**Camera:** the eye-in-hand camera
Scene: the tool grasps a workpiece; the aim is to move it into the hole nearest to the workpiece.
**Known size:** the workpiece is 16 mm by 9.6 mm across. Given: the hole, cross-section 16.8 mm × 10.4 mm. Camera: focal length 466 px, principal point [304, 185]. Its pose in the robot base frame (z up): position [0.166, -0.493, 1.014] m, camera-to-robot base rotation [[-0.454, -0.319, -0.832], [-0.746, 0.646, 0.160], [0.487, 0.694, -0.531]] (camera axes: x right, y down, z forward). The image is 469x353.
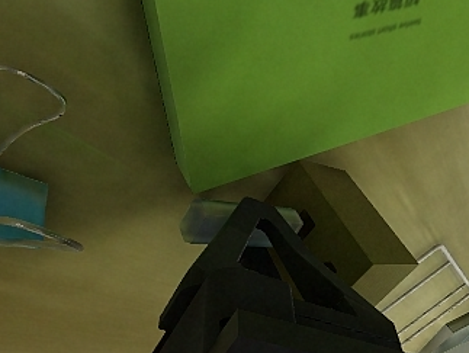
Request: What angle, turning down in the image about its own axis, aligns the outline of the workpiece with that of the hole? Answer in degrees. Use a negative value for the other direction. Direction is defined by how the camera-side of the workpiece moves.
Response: 2

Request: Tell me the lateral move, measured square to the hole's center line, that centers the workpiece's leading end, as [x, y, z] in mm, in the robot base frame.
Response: [0.3, -0.9, 1.2]

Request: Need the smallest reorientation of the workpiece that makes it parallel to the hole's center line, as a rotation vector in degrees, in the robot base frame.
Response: [2, -6, -7]

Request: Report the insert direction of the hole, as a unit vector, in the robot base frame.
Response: [-0.96, -0.28, 0.00]

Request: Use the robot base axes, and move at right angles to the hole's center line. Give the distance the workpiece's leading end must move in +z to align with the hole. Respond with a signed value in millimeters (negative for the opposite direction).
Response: 1.2

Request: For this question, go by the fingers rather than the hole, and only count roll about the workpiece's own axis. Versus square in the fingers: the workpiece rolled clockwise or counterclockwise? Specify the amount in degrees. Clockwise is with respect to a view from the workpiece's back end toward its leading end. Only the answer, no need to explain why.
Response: counterclockwise, 1°

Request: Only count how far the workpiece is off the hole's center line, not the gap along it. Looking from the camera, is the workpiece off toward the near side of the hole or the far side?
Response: Far side

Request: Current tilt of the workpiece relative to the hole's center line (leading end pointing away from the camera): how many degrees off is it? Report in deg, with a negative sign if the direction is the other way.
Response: -10
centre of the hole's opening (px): [299, 229]
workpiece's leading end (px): [292, 228]
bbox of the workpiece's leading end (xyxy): [280, 209, 305, 247]
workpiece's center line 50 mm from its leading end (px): [188, 220]
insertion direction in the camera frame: [0.64, 0.13, 0.75]
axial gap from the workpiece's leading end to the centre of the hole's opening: 2.8 mm
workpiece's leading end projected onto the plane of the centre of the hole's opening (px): [296, 228]
